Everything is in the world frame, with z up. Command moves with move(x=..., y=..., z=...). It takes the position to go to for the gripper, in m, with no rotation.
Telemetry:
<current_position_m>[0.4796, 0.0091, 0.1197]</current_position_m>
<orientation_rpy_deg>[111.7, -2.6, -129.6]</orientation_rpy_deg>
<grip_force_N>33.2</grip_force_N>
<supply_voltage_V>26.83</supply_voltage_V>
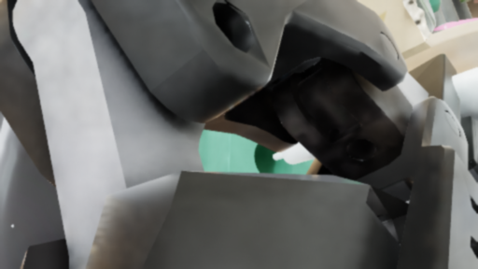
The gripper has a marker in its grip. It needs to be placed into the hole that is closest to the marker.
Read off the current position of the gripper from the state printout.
[0.4796, 0.0091, 0.1197]
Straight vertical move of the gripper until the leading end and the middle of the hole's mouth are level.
move(x=0.4796, y=0.0091, z=0.1143)
